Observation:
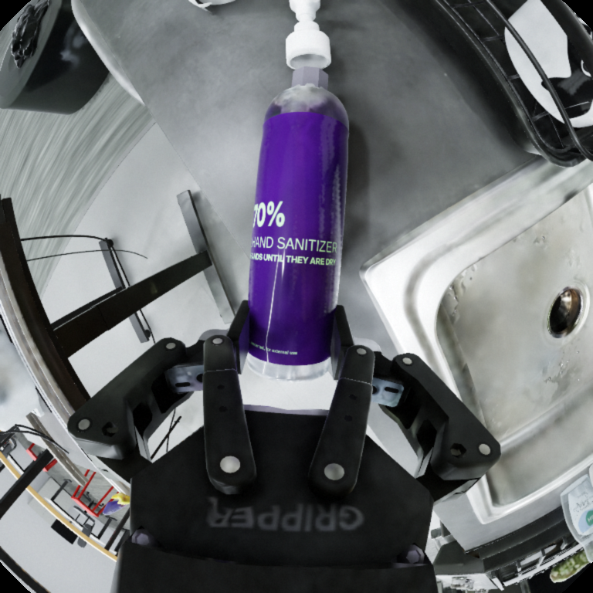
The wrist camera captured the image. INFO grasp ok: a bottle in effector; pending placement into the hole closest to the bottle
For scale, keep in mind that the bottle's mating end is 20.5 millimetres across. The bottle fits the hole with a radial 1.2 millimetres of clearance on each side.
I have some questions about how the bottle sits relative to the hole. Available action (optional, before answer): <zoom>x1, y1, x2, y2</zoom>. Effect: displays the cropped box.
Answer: <zoom>210, 10, 400, 200</zoom>
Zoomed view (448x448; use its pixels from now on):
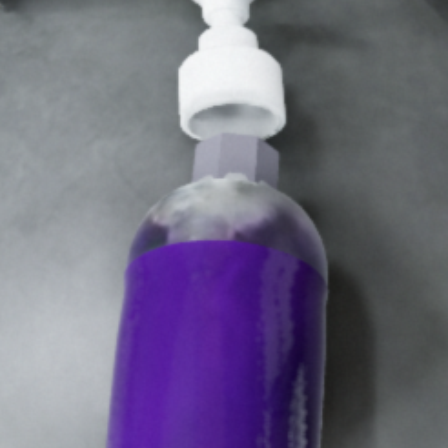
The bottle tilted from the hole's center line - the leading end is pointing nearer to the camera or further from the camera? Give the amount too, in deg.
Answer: Further, 11°
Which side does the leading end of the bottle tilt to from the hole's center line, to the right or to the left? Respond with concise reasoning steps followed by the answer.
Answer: Leading end at (236, 156)
50 mm back along its center line: (223, 324)
If it were straight, that would be at (245, 335)
The difference has a component of 21.0 px to the left
At about 4.22 px/mm, that's 21.0 / 4.22 = 5.0 mm
Its rear end leans asin(5.0 / 50) = 6° that way, so its leading end points to the right
=> Right
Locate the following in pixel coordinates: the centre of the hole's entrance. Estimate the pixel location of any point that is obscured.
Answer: (233, 123)
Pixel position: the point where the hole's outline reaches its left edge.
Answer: (187, 126)
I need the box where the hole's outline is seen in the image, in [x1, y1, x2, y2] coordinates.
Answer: [187, 103, 277, 142]
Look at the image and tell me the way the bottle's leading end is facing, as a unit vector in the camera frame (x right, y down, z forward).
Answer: [0.07, -0.98, -0.16]
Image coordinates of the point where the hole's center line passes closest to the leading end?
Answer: (235, 159)
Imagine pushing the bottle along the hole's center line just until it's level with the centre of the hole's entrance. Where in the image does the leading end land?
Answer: (234, 120)
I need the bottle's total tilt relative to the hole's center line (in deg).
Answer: 13°
